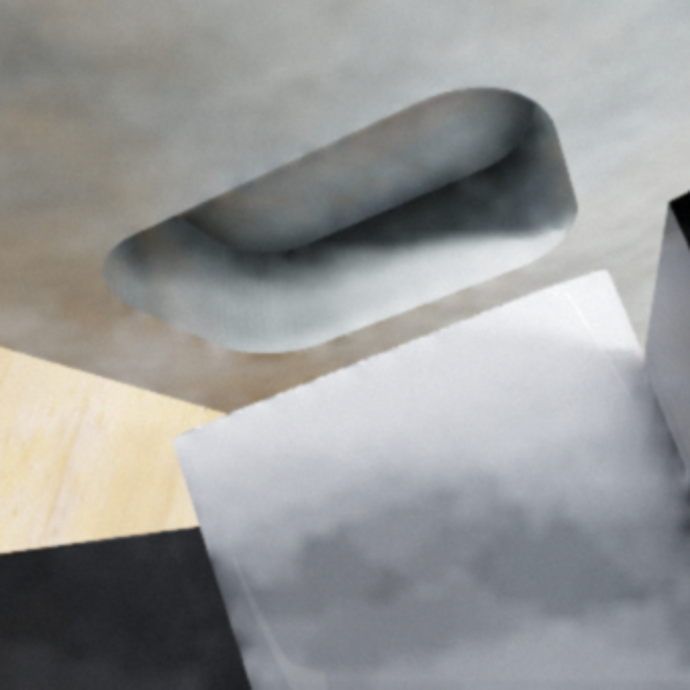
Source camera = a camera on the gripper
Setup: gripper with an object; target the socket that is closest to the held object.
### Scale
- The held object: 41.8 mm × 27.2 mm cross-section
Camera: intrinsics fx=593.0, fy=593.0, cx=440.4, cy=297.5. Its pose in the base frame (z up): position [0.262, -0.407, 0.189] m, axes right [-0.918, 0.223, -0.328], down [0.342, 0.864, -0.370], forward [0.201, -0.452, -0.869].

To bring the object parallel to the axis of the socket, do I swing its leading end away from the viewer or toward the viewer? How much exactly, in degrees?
20° away
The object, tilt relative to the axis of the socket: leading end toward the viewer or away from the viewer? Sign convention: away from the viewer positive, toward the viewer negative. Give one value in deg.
-20
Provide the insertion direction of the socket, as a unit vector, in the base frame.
[0.00, -1.00, 0.00]
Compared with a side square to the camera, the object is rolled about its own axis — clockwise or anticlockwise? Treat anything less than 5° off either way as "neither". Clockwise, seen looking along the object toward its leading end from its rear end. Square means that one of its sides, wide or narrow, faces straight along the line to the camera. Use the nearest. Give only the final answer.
Anticlockwise
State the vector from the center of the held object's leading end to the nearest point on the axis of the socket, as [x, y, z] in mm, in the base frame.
[2.2, 0.0, 0.6]
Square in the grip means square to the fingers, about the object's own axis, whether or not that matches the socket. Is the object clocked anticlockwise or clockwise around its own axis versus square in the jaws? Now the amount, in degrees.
0°
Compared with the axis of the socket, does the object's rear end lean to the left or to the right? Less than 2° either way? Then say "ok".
Right
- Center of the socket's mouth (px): (358, 254)
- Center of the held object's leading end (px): (400, 354)
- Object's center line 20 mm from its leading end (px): (474, 553)
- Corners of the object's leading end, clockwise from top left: (128, 453), (610, 261), (603, 280), (288, 404)
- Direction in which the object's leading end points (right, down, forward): [-0.36, -0.93, 0.11]
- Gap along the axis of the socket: 12.4 mm
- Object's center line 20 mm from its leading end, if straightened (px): (447, 573)
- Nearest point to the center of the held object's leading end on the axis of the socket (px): (378, 359)
